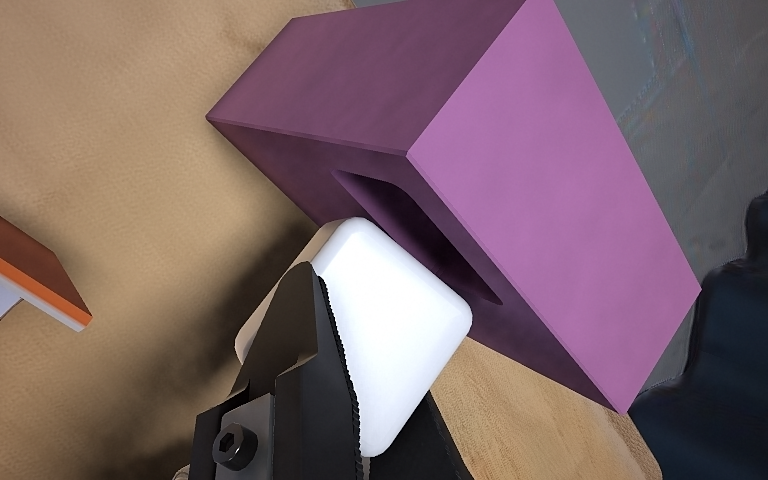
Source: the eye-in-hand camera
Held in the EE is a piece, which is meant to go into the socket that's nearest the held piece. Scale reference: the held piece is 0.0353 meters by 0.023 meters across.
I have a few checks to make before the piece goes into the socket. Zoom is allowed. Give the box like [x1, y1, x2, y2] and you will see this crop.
[250, 50, 590, 390]
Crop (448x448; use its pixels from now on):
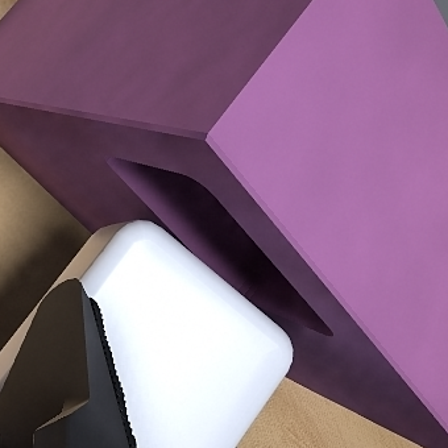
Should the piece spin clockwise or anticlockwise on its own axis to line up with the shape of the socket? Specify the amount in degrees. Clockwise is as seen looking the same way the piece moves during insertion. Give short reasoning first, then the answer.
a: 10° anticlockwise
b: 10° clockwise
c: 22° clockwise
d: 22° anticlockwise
Across its leading end, its midline runs from (131, 215) to (273, 334)
Matched to the socket, that would run from (146, 217) to (254, 327)
So it's rolled about 22° anticlockwise
Answer: c
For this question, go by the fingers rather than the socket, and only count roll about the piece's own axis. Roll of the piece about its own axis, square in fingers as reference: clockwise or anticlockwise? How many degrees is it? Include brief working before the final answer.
Across its leading end, its midline runs from (131, 215) to (273, 334)
Square in the fingers, that would run from (150, 219) to (251, 326)
So it's rolled about 25° anticlockwise
Answer: anticlockwise, 25°
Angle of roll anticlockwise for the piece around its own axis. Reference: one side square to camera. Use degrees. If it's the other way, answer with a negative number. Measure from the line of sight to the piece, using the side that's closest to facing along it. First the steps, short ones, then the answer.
Across its leading end, its midline runs from (131, 215) to (273, 334)
Square to the camera, that would run from (127, 219) to (282, 334)
So it's rolled about 16° clockwise
Answer: -16
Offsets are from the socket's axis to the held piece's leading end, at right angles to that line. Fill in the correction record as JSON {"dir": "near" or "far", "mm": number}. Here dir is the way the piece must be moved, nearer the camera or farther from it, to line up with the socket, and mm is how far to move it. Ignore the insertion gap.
{"dir": "near", "mm": 14.3}
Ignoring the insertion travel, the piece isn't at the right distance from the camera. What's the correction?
Bring it closer to the camera.
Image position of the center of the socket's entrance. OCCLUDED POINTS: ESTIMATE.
(219, 247)
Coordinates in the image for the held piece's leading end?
(204, 276)
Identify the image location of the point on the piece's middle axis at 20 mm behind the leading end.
(131, 375)
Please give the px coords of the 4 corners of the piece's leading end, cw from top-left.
(115, 219), (149, 211), (302, 340), (248, 329)
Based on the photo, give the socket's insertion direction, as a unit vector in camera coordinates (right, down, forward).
[0.59, -0.78, 0.21]
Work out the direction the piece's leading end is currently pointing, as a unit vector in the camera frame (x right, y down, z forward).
[0.59, -0.78, 0.21]
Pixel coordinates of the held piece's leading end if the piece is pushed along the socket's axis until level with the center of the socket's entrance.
(211, 267)
